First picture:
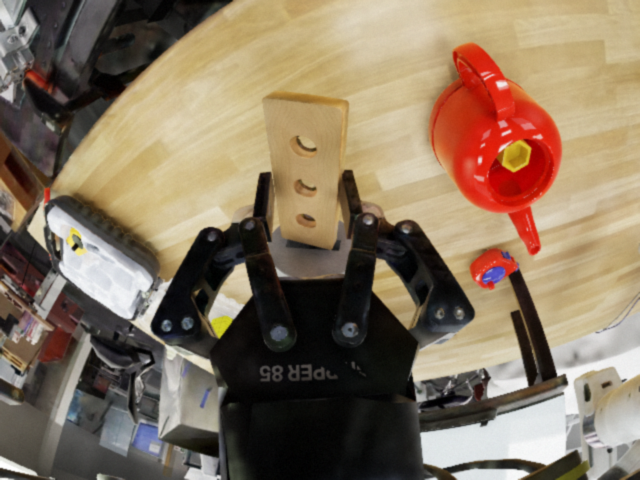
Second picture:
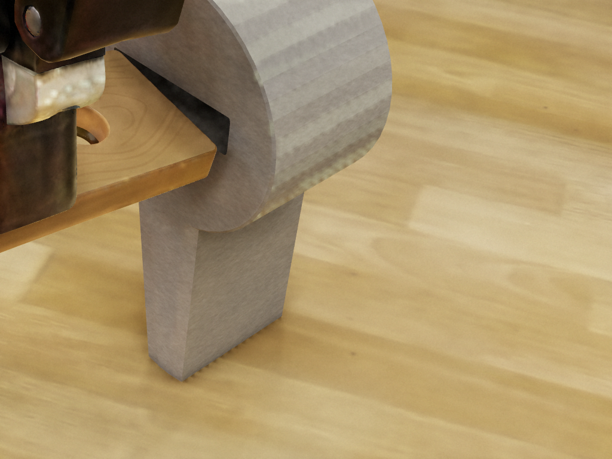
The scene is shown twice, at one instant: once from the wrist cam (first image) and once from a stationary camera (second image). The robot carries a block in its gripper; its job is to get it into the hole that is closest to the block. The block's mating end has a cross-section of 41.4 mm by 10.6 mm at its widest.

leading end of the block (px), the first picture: (309, 240)
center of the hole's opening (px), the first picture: (313, 243)
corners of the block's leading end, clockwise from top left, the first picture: (287, 229), (335, 241), (332, 251), (282, 239)
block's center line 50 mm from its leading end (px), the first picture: (308, 193)
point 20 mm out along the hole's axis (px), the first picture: (313, 224)
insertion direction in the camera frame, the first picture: [-0.01, 0.71, 0.71]
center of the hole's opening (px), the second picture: (168, 100)
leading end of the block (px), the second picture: (164, 109)
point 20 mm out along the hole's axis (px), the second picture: (105, 130)
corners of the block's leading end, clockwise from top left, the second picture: (119, 46), (222, 145), (211, 176), (110, 77)
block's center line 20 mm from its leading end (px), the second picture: (99, 129)
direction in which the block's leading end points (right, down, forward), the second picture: [0.68, -0.29, 0.67]
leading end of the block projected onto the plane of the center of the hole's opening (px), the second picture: (177, 103)
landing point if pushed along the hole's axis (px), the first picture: (309, 244)
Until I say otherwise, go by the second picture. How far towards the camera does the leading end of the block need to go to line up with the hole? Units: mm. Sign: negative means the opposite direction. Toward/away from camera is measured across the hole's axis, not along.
-2.8
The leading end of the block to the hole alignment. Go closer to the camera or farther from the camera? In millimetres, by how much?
farther, 2.8 mm
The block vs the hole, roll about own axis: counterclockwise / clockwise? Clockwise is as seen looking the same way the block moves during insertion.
clockwise
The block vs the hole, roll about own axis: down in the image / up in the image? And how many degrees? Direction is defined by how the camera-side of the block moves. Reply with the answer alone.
down, 11 deg
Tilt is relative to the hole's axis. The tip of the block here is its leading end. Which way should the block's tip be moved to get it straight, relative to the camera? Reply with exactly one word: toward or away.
toward
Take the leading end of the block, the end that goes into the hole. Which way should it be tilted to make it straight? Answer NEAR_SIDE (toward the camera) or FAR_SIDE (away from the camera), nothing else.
NEAR_SIDE
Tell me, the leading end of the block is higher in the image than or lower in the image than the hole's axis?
lower
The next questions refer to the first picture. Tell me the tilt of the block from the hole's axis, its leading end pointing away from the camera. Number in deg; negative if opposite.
8
